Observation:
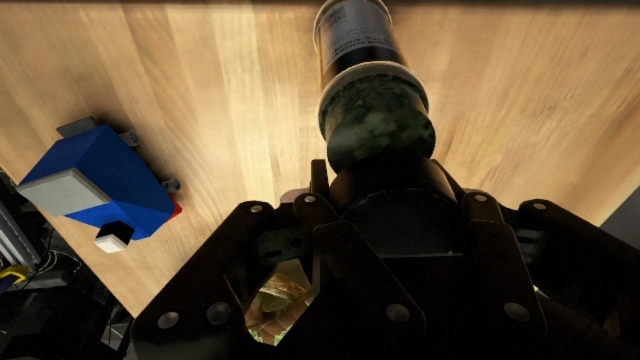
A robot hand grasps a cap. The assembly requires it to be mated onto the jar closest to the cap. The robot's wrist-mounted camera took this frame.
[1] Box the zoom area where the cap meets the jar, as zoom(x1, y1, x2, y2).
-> zoom(290, 50, 500, 260)
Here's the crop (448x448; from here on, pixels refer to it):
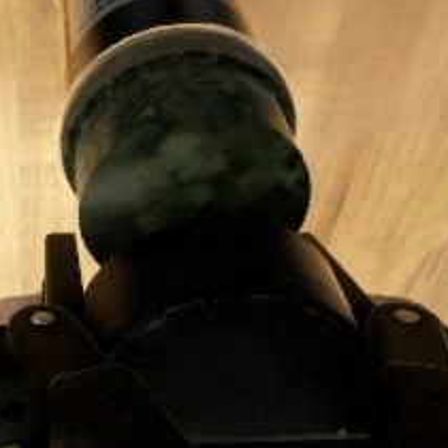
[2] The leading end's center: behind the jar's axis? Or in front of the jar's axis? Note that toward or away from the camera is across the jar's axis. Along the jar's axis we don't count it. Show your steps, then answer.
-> Leading end at (205, 322), jar at (193, 213)
Gap along the axis ≈ 7.8 mm
Pushed straight on, it lands at (198, 293)
Its miss has a component of 78.6 px away from the viewer
Scale that way ≈ 3.79 px/mm
Offset = 78.6 / 3.79 = 20.7 mm
Answer: Behind
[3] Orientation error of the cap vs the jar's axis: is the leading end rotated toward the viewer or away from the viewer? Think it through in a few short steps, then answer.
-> If it were straight, the cap would be seen about 49° from end-on
It's seen about 45° from end-on
Its tail end leans 49 - 45 = 4° toward the viewer, so its leading end points away from the viewer
Answer: Away
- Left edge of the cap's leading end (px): (80, 349)
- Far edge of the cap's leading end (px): (224, 402)
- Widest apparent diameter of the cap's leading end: 264 px
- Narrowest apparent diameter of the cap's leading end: 186 px
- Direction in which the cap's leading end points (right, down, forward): [-0.01, -0.64, 0.77]
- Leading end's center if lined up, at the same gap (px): (200, 242)
